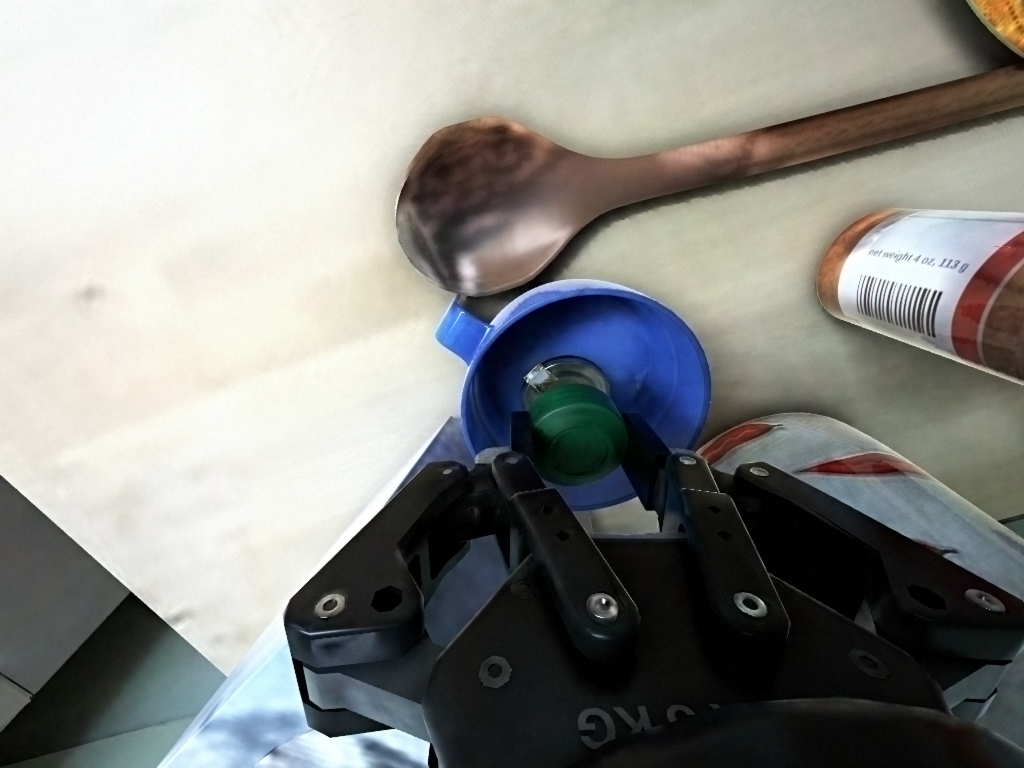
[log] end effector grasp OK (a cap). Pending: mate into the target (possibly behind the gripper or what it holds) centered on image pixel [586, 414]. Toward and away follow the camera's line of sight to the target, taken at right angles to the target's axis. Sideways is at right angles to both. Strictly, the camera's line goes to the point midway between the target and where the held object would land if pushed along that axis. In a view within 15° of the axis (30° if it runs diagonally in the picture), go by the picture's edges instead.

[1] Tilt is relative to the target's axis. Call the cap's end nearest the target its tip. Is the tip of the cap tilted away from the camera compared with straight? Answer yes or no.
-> no
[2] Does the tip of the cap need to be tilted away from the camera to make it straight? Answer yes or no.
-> yes
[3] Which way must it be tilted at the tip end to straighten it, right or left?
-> left
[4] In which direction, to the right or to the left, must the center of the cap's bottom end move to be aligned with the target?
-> right
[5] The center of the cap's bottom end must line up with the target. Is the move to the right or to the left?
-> right
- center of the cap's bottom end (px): (570,424)
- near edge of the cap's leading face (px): (555,386)
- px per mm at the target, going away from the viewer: 2.0
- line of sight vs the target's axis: 31.6°
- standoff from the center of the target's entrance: 2.8 mm
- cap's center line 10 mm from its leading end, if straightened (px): (575,437)
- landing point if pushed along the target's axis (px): (569,421)
